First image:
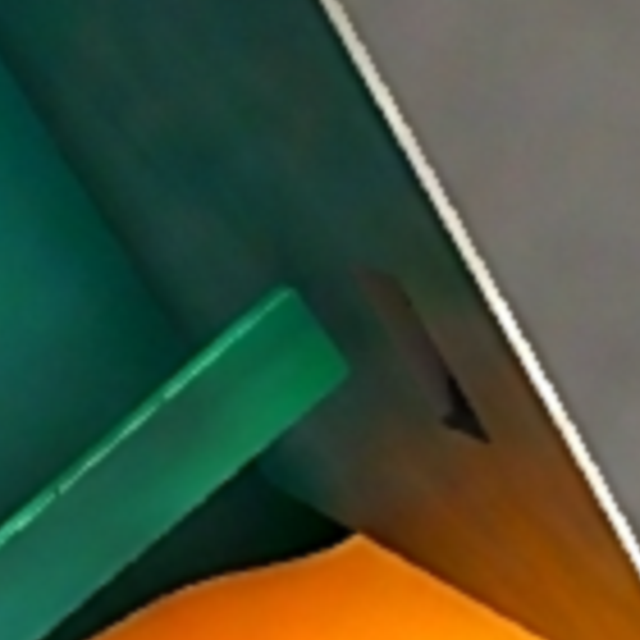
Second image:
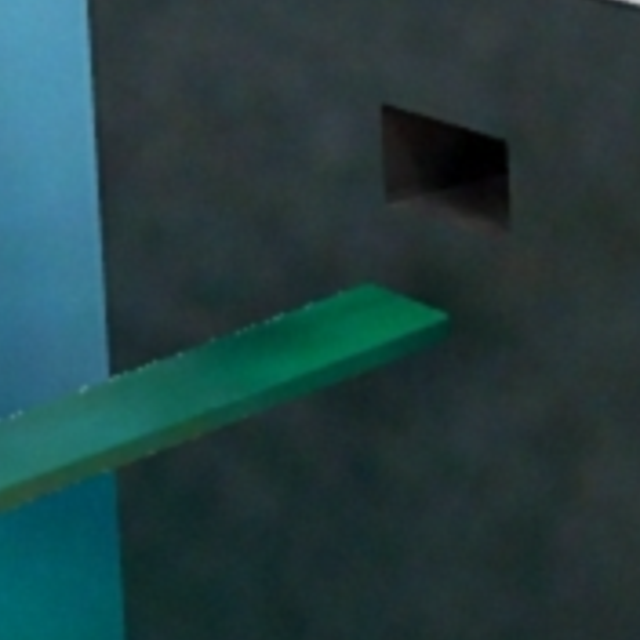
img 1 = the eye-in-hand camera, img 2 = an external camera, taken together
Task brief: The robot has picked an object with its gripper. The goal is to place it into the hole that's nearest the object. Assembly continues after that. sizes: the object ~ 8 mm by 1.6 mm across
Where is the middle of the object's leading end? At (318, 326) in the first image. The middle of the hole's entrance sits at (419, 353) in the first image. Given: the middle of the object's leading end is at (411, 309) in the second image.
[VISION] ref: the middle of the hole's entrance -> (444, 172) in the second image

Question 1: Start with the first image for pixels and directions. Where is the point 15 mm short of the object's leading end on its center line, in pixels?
(145, 476)
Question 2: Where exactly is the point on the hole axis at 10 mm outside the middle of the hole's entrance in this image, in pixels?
(288, 450)
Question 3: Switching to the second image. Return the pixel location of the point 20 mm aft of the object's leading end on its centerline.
(179, 397)
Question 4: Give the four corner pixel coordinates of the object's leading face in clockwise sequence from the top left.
(369, 281), (453, 315), (453, 338), (369, 304)
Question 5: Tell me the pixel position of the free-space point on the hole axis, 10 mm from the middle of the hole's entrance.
(321, 204)
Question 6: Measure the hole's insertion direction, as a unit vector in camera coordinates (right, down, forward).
[0.82, -0.17, 0.55]
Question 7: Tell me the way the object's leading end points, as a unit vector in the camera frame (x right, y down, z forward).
[0.76, -0.23, 0.61]
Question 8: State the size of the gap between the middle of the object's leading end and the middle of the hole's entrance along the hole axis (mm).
1.9
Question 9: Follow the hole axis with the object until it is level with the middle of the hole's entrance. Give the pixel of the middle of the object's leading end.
(434, 303)
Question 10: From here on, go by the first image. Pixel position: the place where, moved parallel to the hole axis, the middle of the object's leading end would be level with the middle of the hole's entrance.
(342, 308)
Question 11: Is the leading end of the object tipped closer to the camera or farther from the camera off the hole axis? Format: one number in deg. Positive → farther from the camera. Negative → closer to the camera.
-4
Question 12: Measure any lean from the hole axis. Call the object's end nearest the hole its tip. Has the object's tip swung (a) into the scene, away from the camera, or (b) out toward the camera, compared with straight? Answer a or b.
b
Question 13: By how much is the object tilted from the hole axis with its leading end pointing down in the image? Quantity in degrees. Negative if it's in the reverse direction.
-4
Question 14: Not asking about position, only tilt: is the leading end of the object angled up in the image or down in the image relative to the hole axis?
up
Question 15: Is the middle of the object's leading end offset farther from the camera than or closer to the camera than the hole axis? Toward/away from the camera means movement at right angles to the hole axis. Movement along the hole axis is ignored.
farther
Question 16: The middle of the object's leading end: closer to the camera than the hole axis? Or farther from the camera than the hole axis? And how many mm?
7.8 mm farther
